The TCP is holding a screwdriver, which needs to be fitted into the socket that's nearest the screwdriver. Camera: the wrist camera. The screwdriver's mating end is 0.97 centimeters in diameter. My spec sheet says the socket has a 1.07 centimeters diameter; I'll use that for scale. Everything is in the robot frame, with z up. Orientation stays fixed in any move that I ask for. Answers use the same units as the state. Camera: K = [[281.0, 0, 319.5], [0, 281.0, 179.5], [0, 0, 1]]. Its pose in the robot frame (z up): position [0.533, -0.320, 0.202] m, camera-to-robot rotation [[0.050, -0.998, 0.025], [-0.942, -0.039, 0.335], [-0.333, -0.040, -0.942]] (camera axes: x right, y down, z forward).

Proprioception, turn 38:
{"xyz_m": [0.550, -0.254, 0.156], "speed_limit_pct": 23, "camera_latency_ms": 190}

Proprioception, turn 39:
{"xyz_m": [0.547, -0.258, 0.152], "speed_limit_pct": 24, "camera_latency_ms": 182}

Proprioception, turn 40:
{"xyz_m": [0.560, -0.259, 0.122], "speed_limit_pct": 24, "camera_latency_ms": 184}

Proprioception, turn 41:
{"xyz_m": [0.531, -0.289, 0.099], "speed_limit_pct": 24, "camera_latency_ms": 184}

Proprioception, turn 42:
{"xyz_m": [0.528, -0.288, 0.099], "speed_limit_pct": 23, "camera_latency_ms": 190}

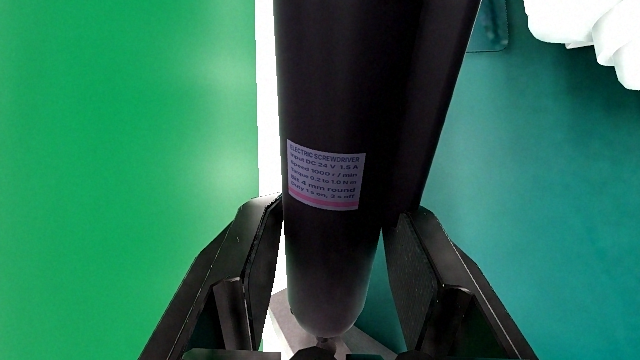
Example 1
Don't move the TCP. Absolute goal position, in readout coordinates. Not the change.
[0.528, -0.288, 0.099]
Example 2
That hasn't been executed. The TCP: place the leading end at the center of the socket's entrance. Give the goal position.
[0.524, -0.291, 0.103]
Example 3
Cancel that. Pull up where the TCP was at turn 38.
[0.550, -0.254, 0.156]
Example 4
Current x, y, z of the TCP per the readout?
[0.528, -0.288, 0.099]
